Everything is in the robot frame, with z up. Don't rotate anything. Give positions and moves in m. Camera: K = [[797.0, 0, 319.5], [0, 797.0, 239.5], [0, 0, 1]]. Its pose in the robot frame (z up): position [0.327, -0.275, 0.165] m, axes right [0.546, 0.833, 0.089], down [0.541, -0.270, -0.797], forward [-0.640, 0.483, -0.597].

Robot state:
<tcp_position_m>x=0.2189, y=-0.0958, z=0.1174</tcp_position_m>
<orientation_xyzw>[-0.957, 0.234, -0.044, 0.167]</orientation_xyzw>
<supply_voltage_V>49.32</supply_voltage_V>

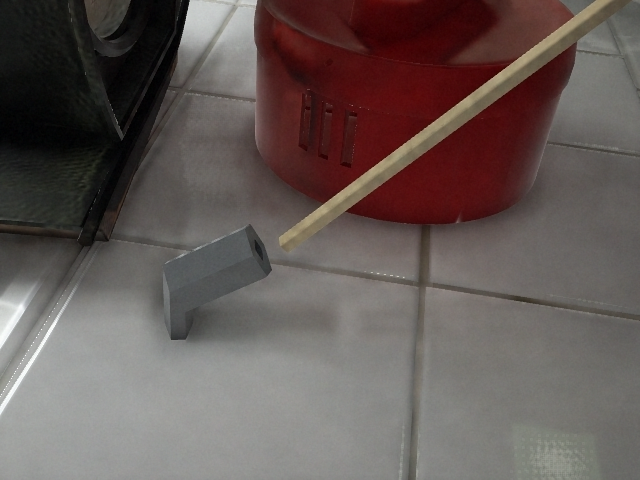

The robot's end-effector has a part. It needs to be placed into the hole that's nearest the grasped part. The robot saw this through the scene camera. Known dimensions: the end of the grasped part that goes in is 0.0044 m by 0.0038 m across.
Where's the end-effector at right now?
x=0.2189, y=-0.0958, z=0.1174

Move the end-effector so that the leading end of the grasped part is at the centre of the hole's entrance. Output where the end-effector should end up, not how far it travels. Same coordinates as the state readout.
x=0.2158, y=-0.1020, z=0.1157
